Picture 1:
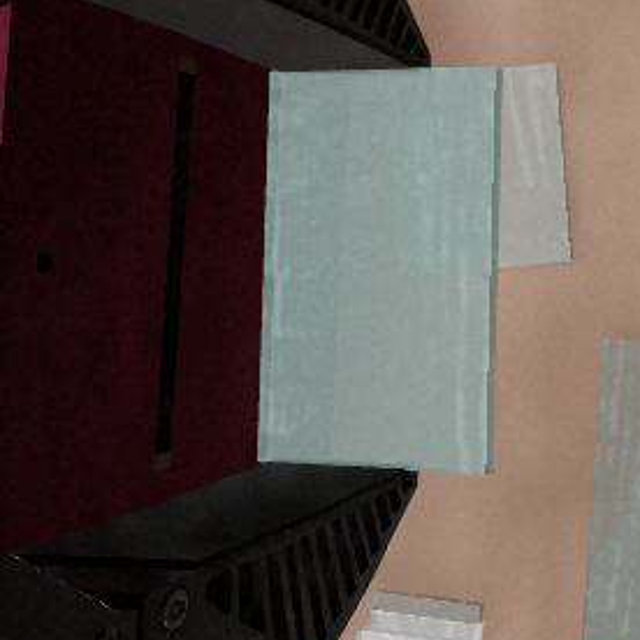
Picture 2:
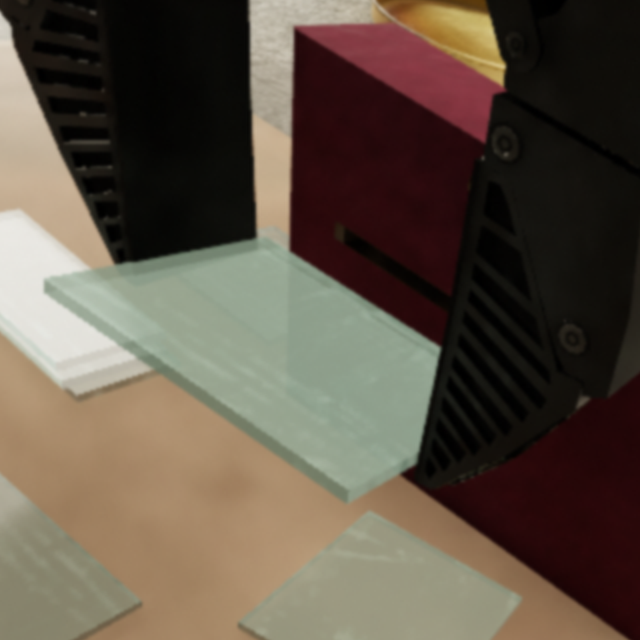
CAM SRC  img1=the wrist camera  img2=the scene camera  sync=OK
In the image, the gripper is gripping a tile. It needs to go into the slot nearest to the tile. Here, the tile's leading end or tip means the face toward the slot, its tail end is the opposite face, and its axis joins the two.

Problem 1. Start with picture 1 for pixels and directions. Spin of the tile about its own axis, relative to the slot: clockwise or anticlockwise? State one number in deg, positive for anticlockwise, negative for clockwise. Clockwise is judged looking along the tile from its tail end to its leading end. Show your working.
Across its leading end, its midline runs from (262, 460) to (275, 72)
Matched to the slot, that would run from (261, 460) to (276, 72)
So it's rolled about 1° anticlockwise
=> 1
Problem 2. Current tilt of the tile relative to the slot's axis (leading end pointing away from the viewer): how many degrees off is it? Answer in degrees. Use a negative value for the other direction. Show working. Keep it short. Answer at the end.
If it were straight, the tile would be seen about 60° from end-on
It's seen about 55° from end-on
Its tail end leans 60 - 55 = 5° toward the viewer, so its leading end points away from the viewer
=> 5
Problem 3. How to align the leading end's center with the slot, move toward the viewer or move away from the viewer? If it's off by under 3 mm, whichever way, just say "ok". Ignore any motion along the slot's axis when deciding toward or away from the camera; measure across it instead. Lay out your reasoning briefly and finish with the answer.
Picture 1: leading end at (269, 264), slot at (175, 261)
Picture 2: leading end at (386, 319), slot at (453, 307)
Let g be the gap along the axis, d the offset away from picture 1's camera, and s the offset downward in picture 1
s ≈ -0.1 mm
In picture 1 it looks 15.3 mm out along the axis: 0.83 g + 0.56 d = 15.3
In picture 2 it looks -3.5 mm across the axis (down is positive): 0.64 d - 0.77 s = -3.5
Solving: g = 22.2 mm, d = -5.6 mm
=> Away
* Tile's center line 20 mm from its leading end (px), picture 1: (367, 266)
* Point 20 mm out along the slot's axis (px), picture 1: (274, 265)
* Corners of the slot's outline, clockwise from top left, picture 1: (179, 70), (194, 74), (170, 451), (154, 456)
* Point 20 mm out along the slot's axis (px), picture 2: (390, 335)
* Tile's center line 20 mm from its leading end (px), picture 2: (309, 345)
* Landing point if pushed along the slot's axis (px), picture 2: (457, 289)
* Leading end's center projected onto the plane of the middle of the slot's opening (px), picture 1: (156, 260)
